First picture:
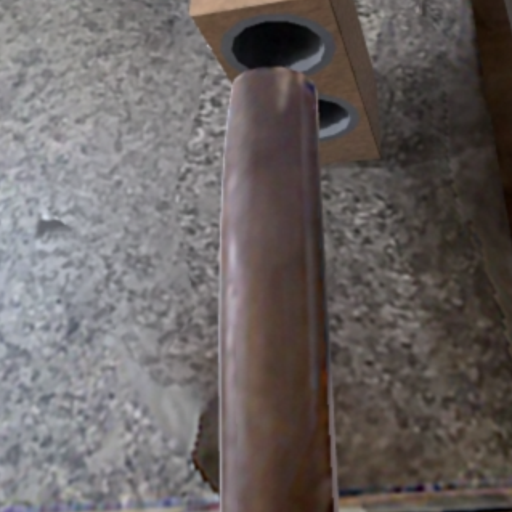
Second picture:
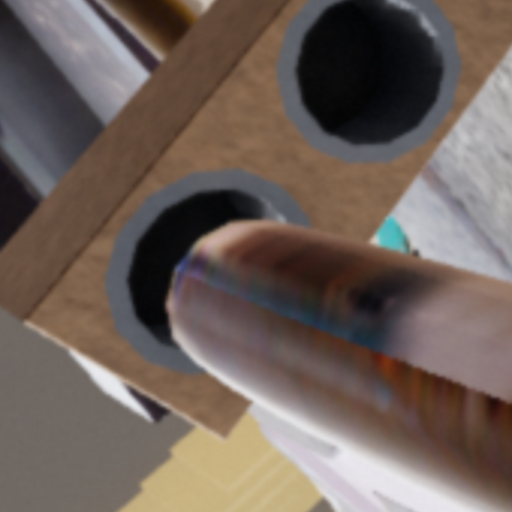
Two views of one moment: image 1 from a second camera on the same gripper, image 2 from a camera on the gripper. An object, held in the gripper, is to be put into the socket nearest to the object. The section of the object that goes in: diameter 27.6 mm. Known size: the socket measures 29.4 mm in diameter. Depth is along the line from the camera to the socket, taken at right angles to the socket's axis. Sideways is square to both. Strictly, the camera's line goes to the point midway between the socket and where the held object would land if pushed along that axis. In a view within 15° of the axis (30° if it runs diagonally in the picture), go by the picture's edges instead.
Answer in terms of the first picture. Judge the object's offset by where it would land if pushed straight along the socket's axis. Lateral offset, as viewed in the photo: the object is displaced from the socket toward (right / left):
Left

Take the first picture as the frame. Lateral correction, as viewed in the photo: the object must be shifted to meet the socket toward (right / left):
Right

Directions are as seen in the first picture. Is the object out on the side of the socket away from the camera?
No

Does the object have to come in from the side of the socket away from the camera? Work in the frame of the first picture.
No
